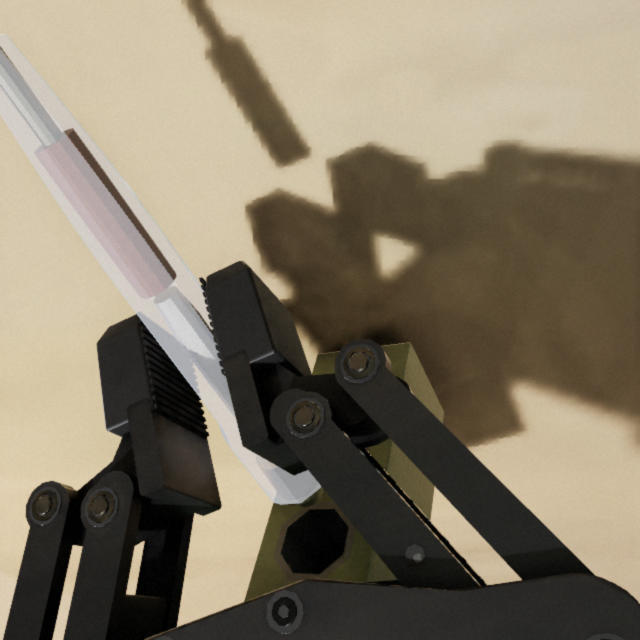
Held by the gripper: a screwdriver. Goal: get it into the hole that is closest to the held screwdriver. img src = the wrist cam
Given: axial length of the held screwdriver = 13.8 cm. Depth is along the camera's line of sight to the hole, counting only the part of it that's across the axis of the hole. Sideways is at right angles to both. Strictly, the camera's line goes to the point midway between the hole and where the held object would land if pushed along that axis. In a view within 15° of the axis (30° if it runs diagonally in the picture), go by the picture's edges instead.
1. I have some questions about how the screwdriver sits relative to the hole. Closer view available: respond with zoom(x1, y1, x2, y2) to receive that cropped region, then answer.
zoom(140, 290, 490, 640)
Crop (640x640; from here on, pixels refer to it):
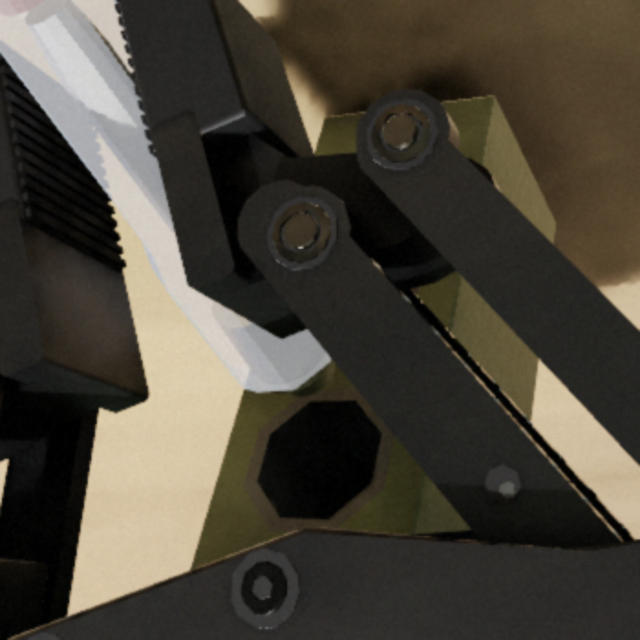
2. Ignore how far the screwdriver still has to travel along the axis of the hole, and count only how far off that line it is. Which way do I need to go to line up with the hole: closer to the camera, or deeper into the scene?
Closer to the camera.
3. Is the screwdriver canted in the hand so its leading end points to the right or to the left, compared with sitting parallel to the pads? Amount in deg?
Left, 0.2°
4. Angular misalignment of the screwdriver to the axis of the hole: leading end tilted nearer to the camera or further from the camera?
Nearer
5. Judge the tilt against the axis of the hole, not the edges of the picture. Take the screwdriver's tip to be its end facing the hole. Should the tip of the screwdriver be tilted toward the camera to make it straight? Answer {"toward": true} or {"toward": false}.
{"toward": false}
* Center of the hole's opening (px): (318,457)
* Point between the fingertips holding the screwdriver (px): (90,13)
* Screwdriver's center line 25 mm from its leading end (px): (198,219)
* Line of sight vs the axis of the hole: 38.8°
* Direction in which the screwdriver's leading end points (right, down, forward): [0.44, 0.74, 0.51]
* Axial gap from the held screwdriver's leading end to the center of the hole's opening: 7.6 mm
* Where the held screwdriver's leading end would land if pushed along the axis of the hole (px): (340,412)
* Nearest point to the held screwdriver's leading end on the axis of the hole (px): (289,421)
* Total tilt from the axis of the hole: 6.5°
